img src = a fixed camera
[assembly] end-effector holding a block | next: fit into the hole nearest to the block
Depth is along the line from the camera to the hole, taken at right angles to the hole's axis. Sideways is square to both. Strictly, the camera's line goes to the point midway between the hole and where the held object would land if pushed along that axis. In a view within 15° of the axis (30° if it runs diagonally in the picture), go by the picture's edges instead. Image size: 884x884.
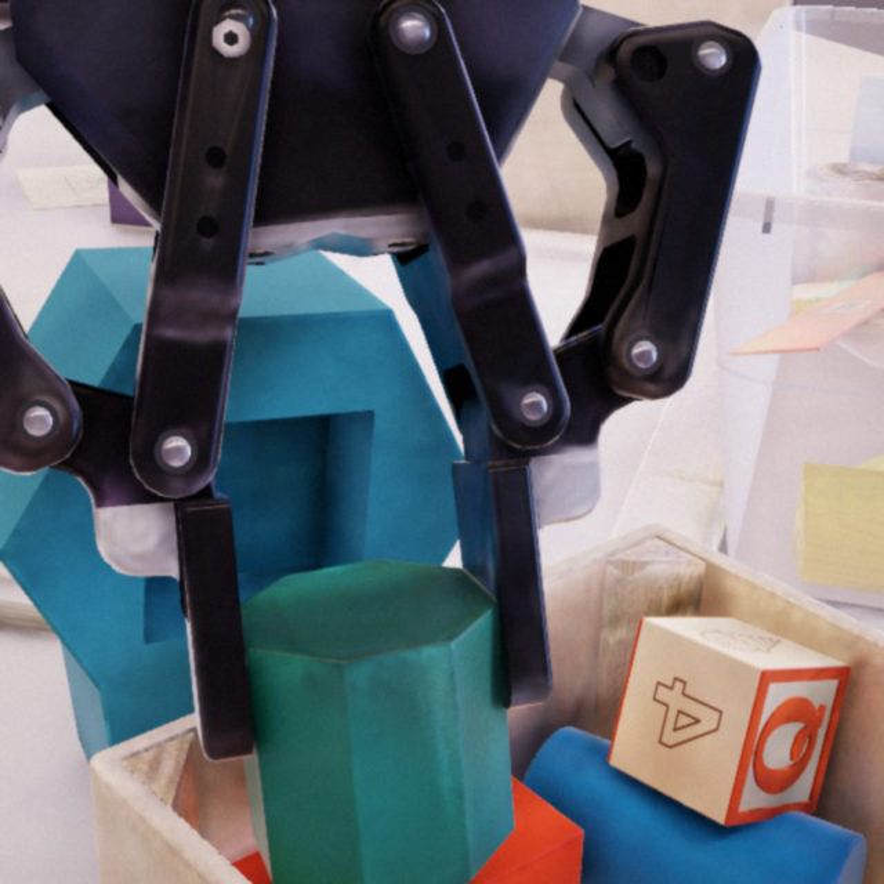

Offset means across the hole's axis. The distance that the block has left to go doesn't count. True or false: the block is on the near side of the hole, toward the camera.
False

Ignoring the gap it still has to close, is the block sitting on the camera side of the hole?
No

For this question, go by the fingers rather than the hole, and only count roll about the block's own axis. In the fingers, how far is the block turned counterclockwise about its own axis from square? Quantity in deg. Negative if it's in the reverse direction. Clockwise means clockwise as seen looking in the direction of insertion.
+1.5

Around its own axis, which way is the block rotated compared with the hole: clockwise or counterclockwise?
counterclockwise

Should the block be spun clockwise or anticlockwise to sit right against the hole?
clockwise

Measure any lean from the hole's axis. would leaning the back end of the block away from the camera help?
yes

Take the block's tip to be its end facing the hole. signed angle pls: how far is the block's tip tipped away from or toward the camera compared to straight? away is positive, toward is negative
+12.5°

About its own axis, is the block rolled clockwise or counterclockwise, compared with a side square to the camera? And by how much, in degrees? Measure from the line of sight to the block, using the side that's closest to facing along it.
clockwise, 25.3 degrees
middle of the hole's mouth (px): (259, 526)
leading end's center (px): (341, 675)
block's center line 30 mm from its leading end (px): (391, 750)
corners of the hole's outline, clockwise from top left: (146, 429), (375, 409), (359, 612), (143, 644)
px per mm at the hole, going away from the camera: 4.5
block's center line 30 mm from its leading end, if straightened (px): (414, 777)
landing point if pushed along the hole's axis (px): (262, 565)
